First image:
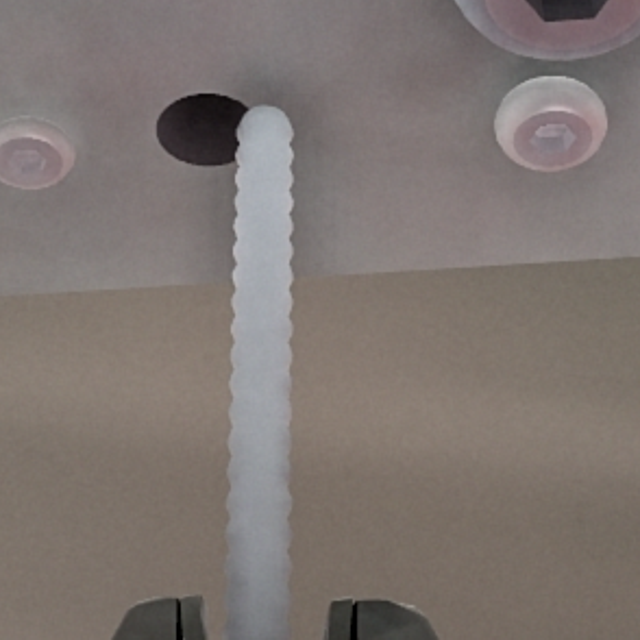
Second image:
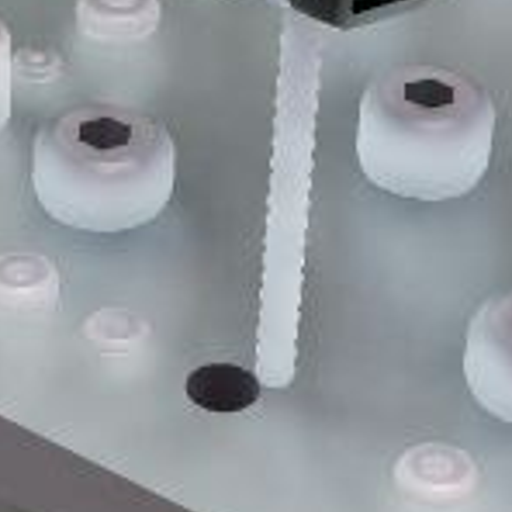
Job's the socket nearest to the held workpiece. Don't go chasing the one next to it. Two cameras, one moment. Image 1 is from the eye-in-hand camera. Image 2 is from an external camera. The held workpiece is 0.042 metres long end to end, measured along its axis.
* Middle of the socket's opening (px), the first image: (207, 130)
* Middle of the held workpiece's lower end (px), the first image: (264, 122)
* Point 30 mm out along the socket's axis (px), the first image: (193, 564)
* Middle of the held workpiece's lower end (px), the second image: (273, 377)
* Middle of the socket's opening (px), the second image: (222, 387)
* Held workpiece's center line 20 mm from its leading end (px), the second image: (290, 176)
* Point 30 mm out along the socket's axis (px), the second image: (241, 84)
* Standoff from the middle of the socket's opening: 1.6 mm
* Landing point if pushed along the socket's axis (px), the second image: (272, 392)
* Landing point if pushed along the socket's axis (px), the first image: (265, 102)
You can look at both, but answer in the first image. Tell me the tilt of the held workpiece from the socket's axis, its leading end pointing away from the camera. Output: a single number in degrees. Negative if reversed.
1
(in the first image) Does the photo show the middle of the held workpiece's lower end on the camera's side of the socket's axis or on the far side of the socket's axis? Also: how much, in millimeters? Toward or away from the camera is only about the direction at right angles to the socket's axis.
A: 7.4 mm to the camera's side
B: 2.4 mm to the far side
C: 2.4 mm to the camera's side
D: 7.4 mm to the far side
C
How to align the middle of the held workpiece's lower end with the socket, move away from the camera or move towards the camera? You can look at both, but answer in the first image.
Away
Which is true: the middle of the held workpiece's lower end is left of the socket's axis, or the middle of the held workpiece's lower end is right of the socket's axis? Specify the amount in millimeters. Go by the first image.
3.4 mm right
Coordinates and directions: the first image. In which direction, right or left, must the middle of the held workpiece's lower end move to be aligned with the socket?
Left
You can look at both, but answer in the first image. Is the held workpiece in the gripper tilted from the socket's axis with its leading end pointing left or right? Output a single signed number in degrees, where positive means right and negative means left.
0
